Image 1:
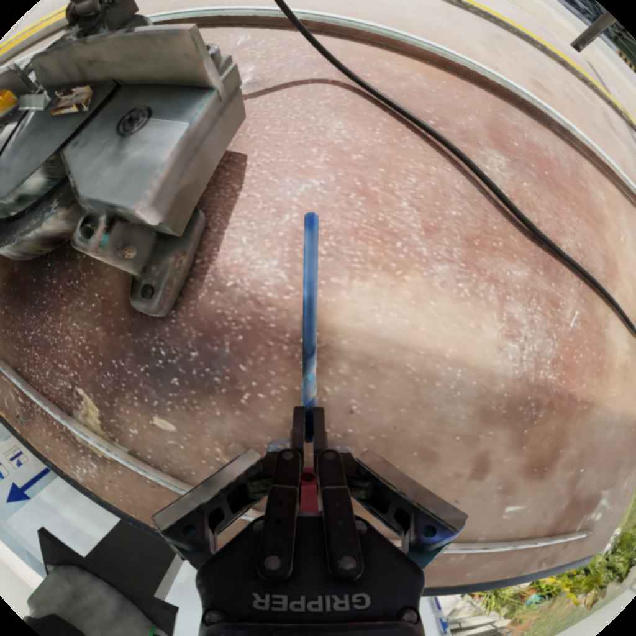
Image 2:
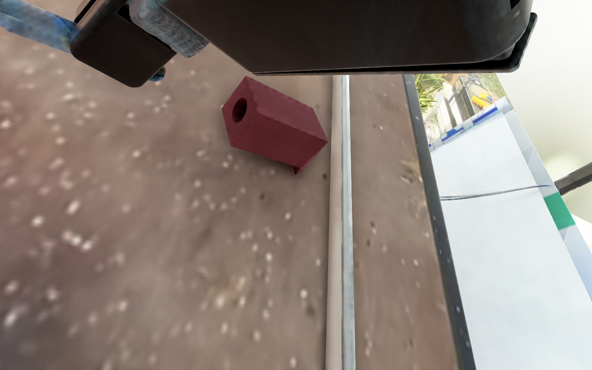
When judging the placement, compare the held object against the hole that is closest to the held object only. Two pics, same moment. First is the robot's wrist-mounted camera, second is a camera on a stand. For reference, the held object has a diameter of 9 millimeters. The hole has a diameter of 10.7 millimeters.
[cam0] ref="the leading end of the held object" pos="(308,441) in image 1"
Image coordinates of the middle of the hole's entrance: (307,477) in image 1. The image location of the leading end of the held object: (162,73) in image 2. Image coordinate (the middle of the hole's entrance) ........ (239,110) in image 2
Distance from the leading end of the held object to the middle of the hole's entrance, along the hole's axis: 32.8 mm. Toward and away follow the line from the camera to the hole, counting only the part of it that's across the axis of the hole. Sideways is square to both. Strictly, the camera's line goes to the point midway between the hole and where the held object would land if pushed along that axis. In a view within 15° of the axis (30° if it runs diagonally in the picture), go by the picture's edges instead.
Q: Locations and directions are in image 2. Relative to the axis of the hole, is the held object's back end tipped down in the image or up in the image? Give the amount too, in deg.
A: Down, 1°
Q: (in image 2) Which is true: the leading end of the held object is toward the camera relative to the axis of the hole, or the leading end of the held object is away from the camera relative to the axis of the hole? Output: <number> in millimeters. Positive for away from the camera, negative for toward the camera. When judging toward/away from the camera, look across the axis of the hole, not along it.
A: -0.8
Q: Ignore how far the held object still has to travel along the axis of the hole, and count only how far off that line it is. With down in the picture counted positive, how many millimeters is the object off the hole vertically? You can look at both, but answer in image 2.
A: -1.9 mm
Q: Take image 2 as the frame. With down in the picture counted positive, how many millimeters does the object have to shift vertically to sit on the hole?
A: 1.9 mm
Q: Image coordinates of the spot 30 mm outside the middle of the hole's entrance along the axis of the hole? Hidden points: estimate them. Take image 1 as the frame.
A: (307,443)
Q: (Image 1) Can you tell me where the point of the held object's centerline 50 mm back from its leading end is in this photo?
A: (309,369)
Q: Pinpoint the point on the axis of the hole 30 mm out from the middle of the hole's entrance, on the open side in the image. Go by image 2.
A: (168,81)
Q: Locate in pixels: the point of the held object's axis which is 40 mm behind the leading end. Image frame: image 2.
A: (15,16)
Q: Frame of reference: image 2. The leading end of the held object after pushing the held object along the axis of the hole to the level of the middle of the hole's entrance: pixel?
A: (241,106)
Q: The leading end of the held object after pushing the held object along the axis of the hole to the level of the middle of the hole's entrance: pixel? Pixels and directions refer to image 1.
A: (308,478)
